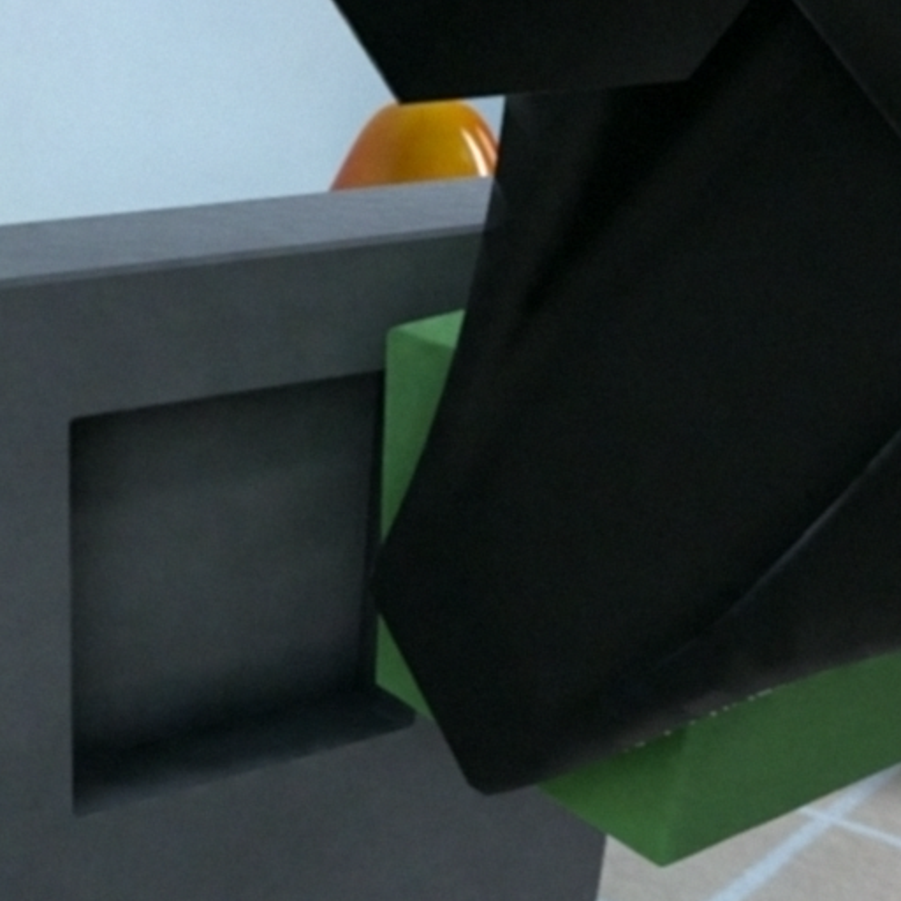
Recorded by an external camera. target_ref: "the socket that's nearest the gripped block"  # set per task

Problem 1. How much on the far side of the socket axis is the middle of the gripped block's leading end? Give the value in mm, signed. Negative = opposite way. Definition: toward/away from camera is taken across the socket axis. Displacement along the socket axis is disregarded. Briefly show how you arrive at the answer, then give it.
Leading end at [532, 469], socket at [258, 590]
Gap along the axis ≈ 9.3 mm
Pushed straight in, it lands at [464, 444]
Its miss has a component of 117.6 px farther from the camera
Scale that way ≈ 8.03 px/mm
Offset = 117.6 / 8.03 = 14.6 mm
Answer: 14.6
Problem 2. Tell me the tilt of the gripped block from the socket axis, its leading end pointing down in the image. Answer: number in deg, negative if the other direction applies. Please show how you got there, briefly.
Leading end at [532, 469]
10 mm back along its center line: [615, 503]
If it were straight, that would be at [614, 499]
The difference has a component of 3.0 px down in the image
At about 12.2 px/mm, that's 3.0 / 12.2 = 0.2 mm
Its back end leans asin(0.2 / 10) = 1° that way, so its leading end points up in the image
Answer: -1
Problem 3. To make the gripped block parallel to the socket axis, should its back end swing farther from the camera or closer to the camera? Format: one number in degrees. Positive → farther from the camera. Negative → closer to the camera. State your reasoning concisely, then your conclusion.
If it were straight, the gripped block would be seen about 46° from end-on
It's seen about 48° from end-on
Its back end leans 48 - 46 = 2° farther from the camera, so its leading end points closer to the camera
Answer: -2
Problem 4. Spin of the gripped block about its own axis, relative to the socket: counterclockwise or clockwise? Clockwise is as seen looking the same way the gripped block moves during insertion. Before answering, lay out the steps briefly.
Across its leading end, its midline runs from [520, 632] to [546, 285]
Matched to the socket, that would run from [507, 635] to [560, 282]
So it's rolled about 5° counterclockwise
Answer: Counterclockwise
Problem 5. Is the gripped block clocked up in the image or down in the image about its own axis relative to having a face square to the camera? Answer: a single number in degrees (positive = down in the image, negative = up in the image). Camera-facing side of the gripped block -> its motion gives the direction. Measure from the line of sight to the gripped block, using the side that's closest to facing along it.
30
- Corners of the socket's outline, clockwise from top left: [63, 418], [448, 358], [414, 728], [72, 819]
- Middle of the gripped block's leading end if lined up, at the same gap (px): [316, 625]
